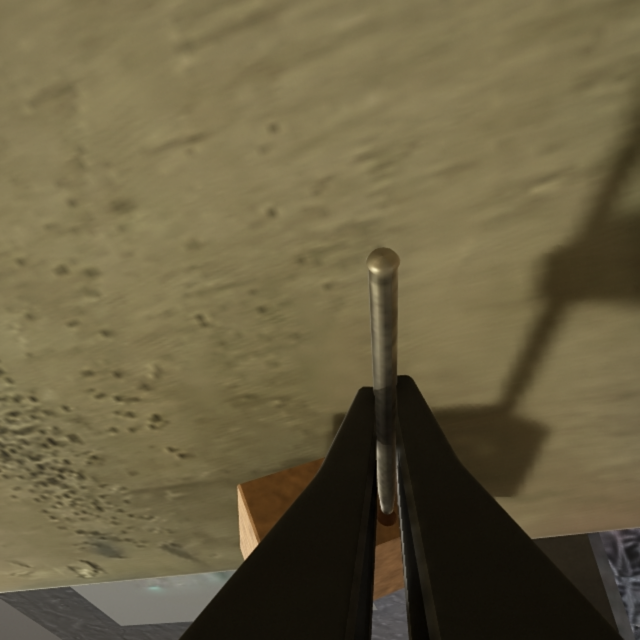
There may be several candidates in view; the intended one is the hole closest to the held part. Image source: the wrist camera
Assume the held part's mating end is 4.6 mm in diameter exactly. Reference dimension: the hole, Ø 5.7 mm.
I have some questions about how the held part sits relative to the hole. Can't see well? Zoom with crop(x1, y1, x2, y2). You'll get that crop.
crop(340, 420, 460, 540)
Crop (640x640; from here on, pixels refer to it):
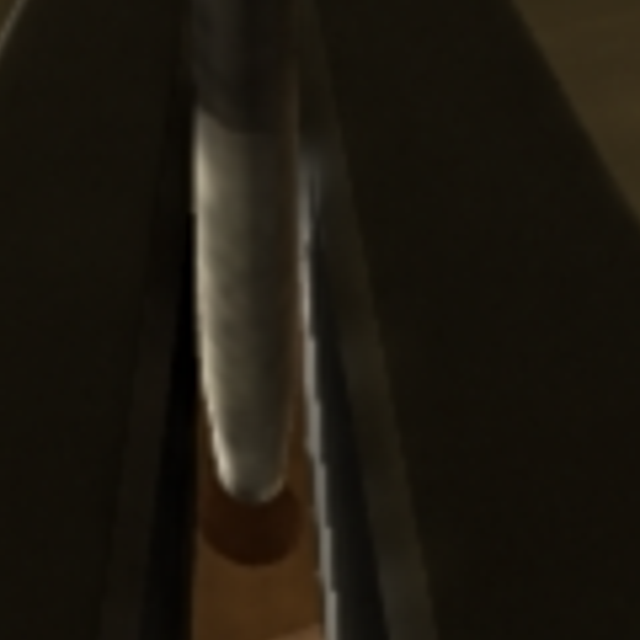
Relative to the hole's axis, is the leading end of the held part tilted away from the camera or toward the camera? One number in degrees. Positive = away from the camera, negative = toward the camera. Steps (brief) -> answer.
If it were straight, the held part would be seen about 32° from end-on
It's seen about 22° from end-on
Its tail end leans 32 - 22 = 10° toward the camera, so its leading end points away from the camera
Final answer: +10
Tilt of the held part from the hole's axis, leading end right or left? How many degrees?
6° right
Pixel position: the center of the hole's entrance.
[249, 516]
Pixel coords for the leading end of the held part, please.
[252, 473]
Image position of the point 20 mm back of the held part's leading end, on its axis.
[249, 303]
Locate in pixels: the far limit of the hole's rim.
[261, 469]
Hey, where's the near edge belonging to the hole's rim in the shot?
[236, 564]
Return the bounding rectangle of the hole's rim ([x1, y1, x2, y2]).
[194, 467, 303, 567]
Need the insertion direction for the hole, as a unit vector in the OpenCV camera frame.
[-0.07, 0.76, 0.65]
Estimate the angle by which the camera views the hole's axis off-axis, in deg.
32
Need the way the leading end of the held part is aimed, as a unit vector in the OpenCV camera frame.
[0.10, 0.65, 0.75]
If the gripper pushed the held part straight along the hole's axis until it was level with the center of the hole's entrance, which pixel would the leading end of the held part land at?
[241, 514]
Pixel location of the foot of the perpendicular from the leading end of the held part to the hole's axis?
[260, 476]
